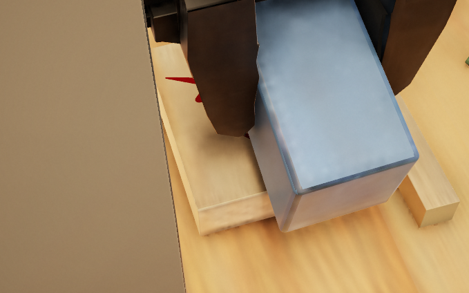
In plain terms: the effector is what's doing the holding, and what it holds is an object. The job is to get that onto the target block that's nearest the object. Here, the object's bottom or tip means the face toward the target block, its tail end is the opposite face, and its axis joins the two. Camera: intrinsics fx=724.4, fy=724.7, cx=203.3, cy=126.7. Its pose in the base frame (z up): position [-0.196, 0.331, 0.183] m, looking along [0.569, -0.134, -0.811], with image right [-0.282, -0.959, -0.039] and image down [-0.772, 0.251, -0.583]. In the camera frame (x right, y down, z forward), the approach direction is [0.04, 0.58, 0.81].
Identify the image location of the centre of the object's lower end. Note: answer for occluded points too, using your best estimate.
(297, 114)
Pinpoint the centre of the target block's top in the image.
(216, 110)
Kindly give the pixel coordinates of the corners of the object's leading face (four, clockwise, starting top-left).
(212, 32), (312, 8), (390, 203), (280, 234)
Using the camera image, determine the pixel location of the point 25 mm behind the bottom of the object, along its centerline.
(313, 72)
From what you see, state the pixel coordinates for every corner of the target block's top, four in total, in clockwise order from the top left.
(143, 48), (232, 26), (300, 183), (197, 212)
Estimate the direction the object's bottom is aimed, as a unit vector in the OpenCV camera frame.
[-0.04, 0.37, 0.93]
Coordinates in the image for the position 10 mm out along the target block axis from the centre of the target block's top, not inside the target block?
(215, 89)
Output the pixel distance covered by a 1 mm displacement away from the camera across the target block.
2.8
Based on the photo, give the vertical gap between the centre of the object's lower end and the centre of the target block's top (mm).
10.9 mm
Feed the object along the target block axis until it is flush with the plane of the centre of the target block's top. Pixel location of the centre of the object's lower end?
(294, 137)
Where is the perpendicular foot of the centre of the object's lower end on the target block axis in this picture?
(215, 87)
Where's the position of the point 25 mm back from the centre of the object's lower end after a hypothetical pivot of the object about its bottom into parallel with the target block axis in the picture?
(304, 51)
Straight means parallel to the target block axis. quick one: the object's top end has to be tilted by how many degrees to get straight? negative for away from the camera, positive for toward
-13°
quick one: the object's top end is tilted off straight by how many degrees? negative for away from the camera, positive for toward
+13°
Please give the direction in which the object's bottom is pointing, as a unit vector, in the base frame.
[0.25, 0.00, -0.97]
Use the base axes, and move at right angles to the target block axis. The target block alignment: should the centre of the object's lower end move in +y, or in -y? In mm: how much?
+y, 18.1 mm
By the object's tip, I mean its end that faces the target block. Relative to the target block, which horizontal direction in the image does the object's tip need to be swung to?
Right
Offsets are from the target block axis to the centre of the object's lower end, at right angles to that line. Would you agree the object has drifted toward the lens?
Yes
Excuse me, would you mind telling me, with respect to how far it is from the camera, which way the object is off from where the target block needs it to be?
Too near the camera
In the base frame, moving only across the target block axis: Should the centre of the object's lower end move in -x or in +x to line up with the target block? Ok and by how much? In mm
+x, 15.7 mm
